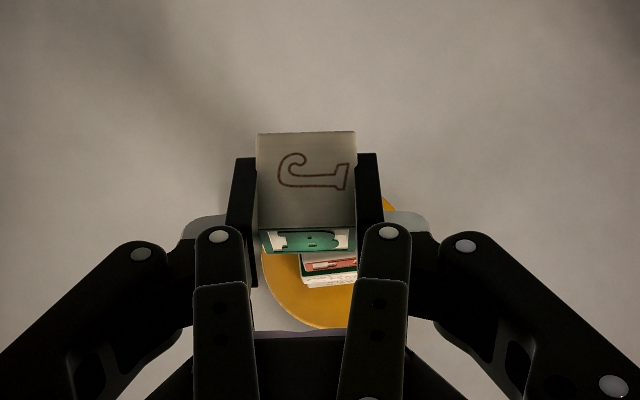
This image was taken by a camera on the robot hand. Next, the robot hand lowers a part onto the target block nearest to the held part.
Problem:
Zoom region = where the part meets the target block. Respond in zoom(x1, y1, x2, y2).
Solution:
zoom(160, 100, 430, 370)
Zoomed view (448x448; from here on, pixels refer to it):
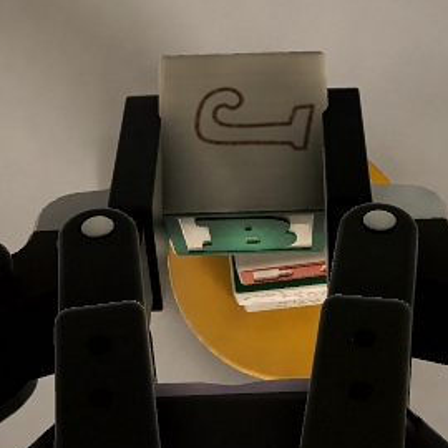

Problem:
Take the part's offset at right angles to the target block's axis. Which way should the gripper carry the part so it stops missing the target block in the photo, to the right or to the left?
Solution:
It should carry it to the right.

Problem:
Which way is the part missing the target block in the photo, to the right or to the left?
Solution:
It's missing it to the left.

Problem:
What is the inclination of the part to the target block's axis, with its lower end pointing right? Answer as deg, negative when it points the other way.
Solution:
1

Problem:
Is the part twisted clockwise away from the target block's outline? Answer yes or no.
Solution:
Yes

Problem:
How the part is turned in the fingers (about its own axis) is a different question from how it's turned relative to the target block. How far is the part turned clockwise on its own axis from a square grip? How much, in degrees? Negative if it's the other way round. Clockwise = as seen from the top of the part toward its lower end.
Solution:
0

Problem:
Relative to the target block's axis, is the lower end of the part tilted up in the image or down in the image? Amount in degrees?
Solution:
Down, 8 degrees

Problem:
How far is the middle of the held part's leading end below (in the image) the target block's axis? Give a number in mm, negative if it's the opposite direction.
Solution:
-0.3

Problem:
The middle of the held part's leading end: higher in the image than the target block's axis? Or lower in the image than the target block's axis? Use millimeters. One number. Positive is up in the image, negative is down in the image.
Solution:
0.3

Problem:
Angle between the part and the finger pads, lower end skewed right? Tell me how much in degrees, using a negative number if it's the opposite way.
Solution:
0
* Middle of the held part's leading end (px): (249, 182)
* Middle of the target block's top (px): (299, 191)
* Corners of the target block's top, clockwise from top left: (218, 129), (361, 111), (382, 254), (236, 273)
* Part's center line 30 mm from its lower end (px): (243, 129)
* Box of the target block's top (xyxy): [218, 111, 382, 273]
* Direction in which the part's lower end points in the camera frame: [0.02, 0.33, 0.94]

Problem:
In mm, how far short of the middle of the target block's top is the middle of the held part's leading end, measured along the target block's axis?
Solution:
Can't tell exactly from nearly end-on: about 4 to 28 mm. A side view would settle it.
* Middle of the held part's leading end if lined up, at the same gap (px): (300, 184)
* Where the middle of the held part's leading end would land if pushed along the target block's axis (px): (250, 189)
